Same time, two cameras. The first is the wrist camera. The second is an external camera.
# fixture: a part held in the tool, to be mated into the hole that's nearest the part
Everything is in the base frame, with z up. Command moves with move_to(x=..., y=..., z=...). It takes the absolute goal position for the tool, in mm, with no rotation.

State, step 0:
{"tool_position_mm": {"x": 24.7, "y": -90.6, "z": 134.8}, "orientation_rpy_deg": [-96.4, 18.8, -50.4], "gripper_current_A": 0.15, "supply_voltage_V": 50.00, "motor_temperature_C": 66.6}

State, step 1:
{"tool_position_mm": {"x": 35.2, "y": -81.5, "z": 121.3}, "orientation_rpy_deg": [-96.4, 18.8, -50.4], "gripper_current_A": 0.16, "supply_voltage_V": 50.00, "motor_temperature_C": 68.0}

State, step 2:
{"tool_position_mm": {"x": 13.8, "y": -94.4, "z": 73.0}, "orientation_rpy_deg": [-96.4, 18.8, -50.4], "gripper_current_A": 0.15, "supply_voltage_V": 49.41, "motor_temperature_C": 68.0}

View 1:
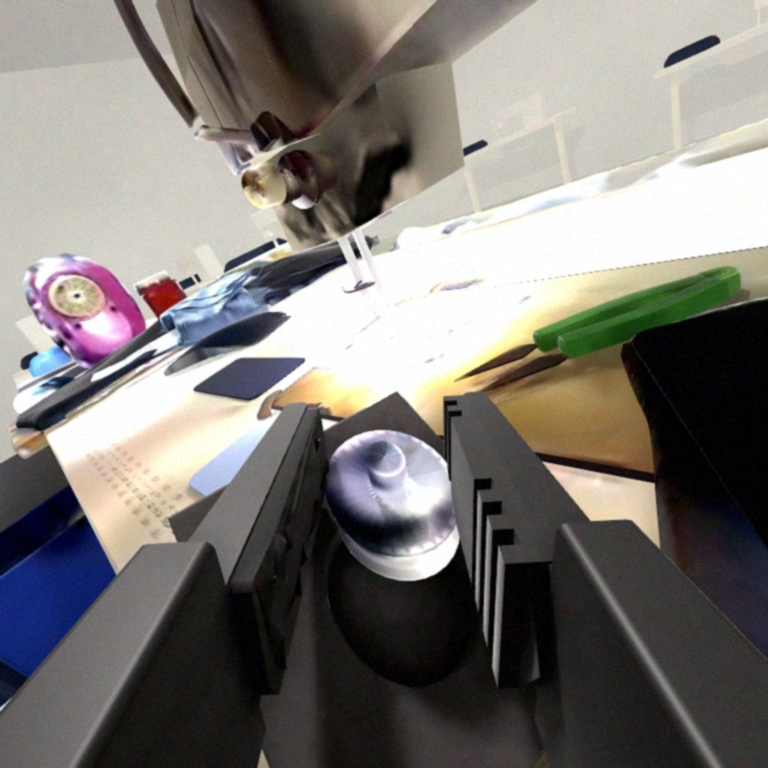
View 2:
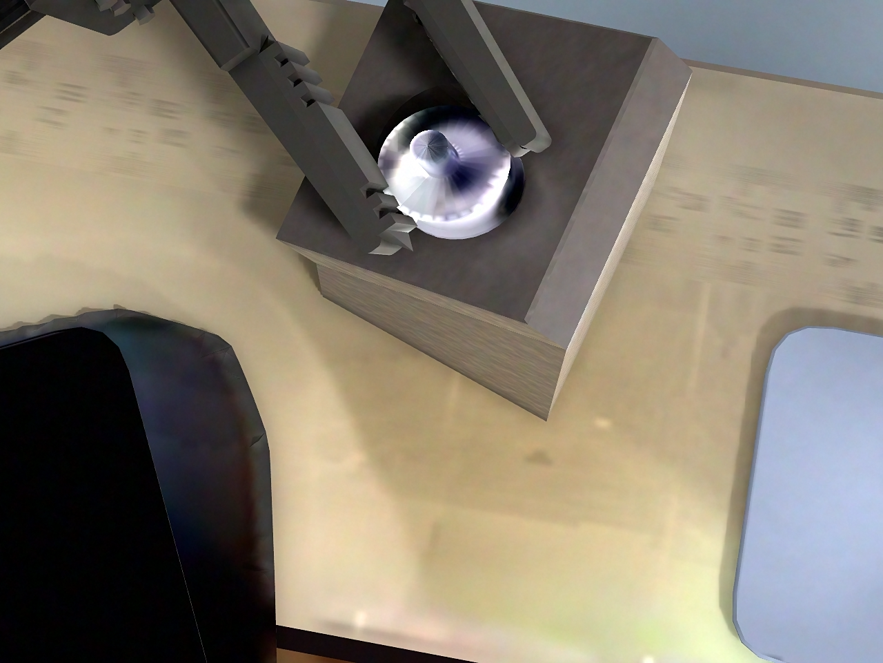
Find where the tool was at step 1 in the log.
{"x": 35.2, "y": -81.5, "z": 121.3}
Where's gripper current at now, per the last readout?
0.15 A
